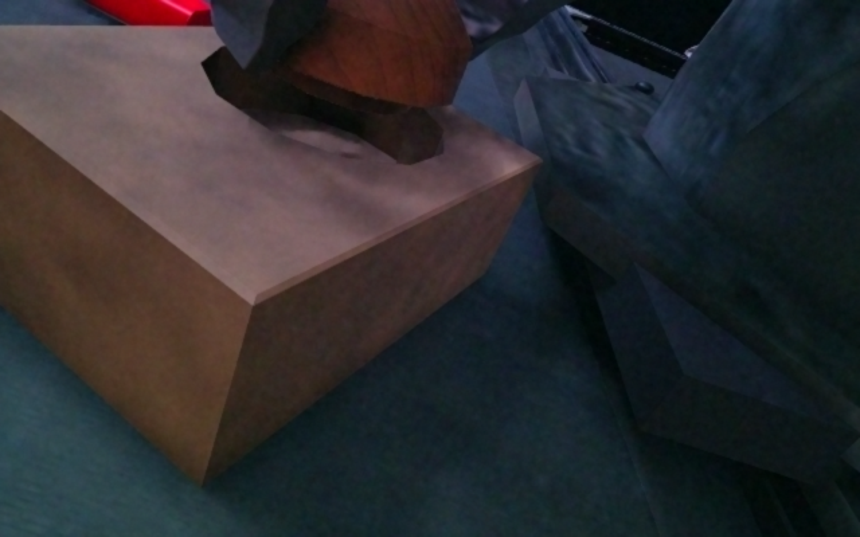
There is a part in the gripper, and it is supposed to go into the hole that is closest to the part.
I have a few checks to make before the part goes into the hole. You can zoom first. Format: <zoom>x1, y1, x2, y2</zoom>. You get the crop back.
<zoom>90, 0, 580, 490</zoom>
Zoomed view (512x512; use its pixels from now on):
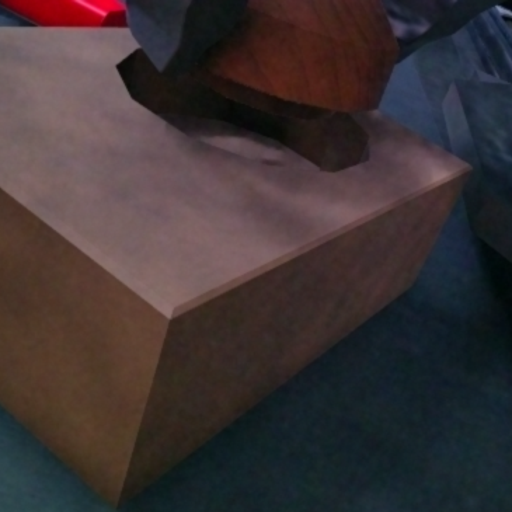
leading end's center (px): (258, 86)
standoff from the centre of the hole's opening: 3.8 mm
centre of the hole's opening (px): (252, 103)
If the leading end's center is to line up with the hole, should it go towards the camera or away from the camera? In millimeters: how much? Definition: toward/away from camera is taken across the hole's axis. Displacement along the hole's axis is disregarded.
away, 0.9 mm
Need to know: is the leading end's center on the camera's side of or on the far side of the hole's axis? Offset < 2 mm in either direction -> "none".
none
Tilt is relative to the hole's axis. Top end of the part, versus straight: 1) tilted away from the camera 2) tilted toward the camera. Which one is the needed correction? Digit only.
2
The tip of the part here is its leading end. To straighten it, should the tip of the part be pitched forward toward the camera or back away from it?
The tip should be pitched back away from the camera.
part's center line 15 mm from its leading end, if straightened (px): (282, 6)
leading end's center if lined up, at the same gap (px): (257, 85)
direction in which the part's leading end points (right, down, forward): [-0.35, 0.82, 0.45]
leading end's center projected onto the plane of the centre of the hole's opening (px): (252, 105)
